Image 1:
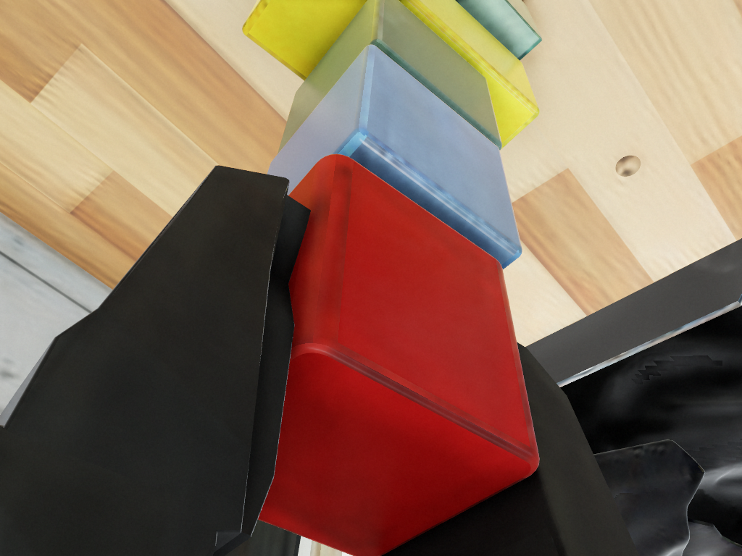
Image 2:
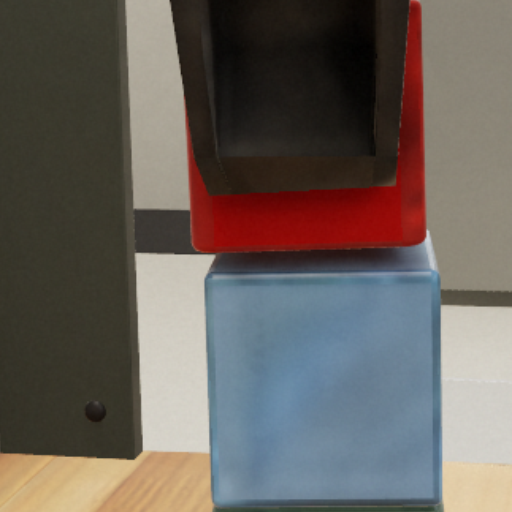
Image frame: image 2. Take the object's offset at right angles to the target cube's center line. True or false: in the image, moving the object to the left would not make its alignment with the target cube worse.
False

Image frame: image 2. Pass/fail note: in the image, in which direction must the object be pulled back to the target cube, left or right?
Right

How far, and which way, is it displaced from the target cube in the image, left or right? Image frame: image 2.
1.7 mm left

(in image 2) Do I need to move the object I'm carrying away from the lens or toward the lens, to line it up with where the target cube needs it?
I need to move it toward the lens.

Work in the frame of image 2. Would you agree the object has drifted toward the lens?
No

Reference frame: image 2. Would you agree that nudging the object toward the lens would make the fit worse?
No
